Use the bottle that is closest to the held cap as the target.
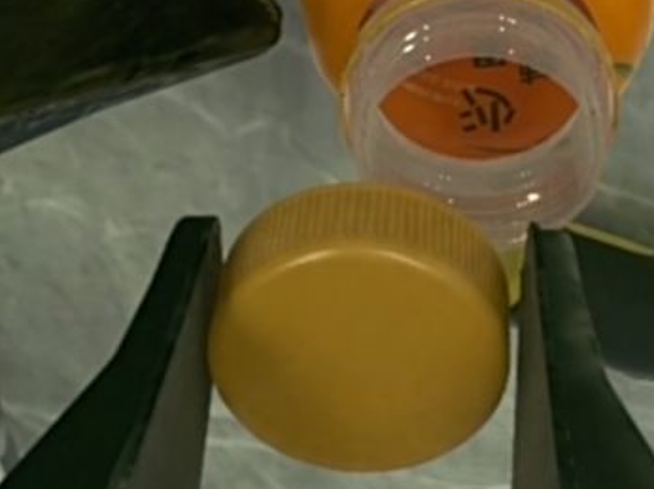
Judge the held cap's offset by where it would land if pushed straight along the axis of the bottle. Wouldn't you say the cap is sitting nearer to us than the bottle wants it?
No
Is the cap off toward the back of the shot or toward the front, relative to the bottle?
Toward the back
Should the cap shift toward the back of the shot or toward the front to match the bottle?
Toward the front
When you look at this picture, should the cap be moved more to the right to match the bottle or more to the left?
right
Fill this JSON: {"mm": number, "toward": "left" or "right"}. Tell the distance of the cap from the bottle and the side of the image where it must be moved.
{"mm": 15, "toward": "right"}
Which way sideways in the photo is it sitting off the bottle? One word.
left
